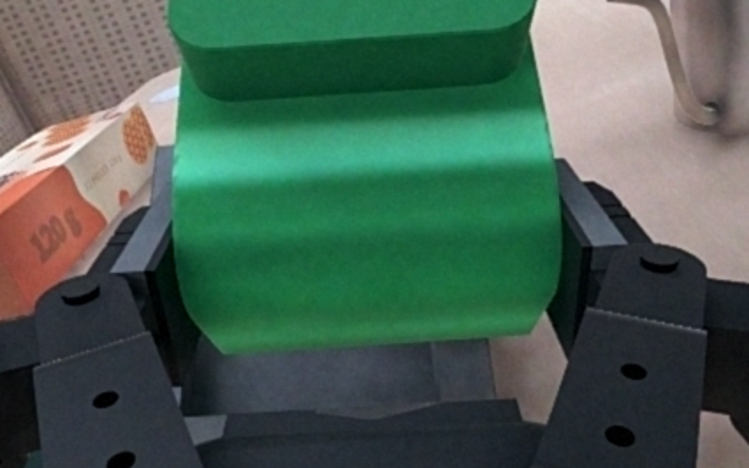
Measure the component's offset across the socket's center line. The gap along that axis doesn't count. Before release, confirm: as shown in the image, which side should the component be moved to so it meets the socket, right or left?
Left
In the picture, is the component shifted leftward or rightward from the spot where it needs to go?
It's shifted rightward.
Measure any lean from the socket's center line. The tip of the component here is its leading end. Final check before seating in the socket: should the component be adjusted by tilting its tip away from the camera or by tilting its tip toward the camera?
It should be adjusted by tilting its tip 3° toward the camera.
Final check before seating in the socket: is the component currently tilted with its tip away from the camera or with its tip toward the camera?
It is tilted with its tip 3° away from the camera.
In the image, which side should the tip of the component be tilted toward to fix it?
Left
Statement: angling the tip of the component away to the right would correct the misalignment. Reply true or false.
false
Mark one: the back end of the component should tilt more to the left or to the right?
right
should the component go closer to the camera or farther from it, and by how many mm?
closer to the camera, 1 mm
